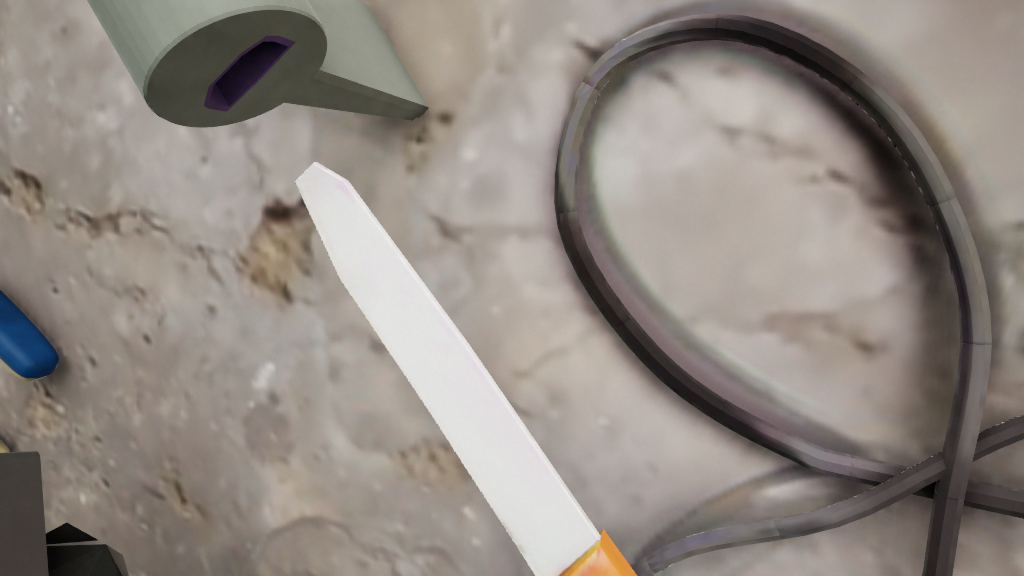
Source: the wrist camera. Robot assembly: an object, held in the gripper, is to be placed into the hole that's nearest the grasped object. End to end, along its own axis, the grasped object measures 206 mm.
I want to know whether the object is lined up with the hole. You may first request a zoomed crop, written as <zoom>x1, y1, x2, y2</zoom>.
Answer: <zoom>120, 0, 520, 400</zoom>
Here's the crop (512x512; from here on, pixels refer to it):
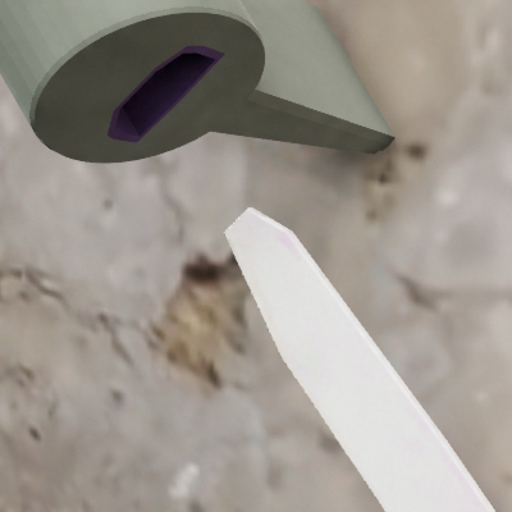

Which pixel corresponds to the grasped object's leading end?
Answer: (237, 219)

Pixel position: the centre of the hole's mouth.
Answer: (158, 95)

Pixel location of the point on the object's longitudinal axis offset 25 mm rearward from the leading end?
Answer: (322, 342)

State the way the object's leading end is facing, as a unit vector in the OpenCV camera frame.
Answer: [-0.56, -0.83, -0.01]

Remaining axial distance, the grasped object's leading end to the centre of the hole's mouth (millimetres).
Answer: 18.1 mm

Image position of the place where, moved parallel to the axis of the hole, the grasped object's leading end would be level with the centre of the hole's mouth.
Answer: (183, 126)

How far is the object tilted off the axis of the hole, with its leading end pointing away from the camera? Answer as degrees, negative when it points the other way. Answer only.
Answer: -1

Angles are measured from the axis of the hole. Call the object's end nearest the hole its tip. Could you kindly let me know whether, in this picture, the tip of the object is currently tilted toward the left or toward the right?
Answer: The tip is tilted toward the left.

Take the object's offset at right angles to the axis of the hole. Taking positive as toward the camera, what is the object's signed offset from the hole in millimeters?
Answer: -11.8 mm
